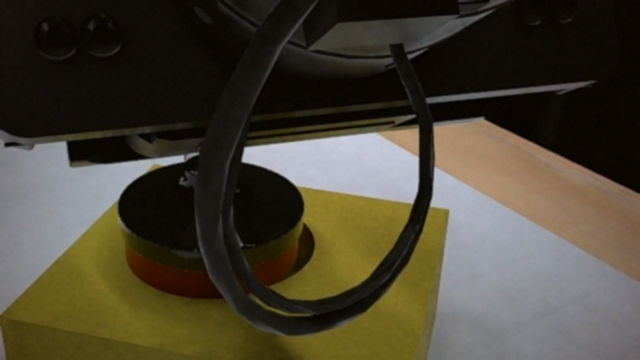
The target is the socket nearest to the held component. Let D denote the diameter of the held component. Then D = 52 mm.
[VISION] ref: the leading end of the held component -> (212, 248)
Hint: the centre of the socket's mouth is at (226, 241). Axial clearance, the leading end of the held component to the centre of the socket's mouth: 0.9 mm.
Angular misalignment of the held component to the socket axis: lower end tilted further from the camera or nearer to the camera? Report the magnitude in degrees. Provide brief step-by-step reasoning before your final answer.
If it were straight, the held component would be seen about 58° from end-on
It's seen about 57° from end-on
Its tail end leans 58 - 57 = 1° nearer to the camera, so its lower end points further from the camera
Final answer: 1 degree further
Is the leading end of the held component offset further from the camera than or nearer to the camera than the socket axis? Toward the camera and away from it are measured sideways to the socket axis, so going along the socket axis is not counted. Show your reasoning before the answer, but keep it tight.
Lower end at (212, 248), socket at (226, 241)
Gap along the axis ≈ 0.9 mm
Pushed straight in, it lands at (212, 251)
Its miss has a component of 9.0 px nearer to the camera
Scale that way ≈ 1.78 px/mm
Offset = 9.0 / 1.78 = 5.1 mm
Final answer: Nearer
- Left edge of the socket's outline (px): (135, 243)
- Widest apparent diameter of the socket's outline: 179 px
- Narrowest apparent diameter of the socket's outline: 93 px
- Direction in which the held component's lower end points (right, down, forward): [-0.06, 0.88, 0.47]
